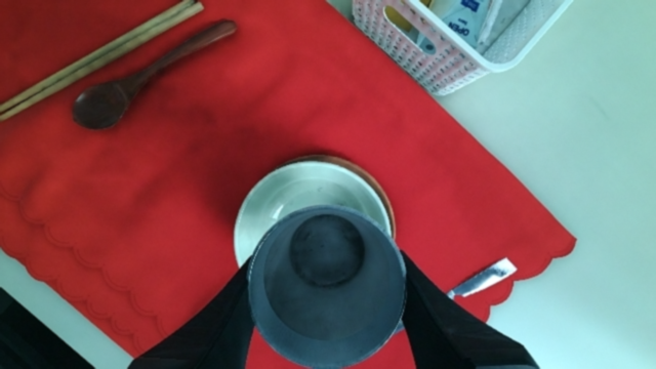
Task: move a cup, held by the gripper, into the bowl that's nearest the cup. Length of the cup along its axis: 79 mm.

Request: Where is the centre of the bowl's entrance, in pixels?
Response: (312, 240)
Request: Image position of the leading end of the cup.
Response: (326, 250)
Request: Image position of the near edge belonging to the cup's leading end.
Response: (331, 214)
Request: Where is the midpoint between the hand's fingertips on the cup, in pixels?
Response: (326, 266)
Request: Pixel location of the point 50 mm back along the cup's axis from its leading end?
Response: (327, 268)
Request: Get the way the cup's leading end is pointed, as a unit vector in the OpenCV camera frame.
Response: [0.00, 0.05, 1.00]
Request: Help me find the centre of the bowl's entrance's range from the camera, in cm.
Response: 20.4 cm
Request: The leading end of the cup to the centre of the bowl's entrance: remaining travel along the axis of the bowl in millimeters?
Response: Unclear from nearly end-on: about 0 to 11 mm. A look from the side would help.
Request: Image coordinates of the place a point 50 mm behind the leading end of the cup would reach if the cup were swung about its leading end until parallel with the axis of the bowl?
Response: (326, 275)
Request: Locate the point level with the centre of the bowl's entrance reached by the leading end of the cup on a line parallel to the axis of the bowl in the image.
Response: (326, 248)
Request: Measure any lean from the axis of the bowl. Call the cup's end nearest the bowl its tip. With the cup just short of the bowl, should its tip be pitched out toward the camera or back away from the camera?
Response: Out toward the camera
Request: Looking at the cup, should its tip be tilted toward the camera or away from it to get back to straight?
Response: toward
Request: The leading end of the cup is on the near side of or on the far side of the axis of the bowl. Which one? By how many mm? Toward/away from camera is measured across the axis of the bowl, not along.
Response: far side, 5 mm
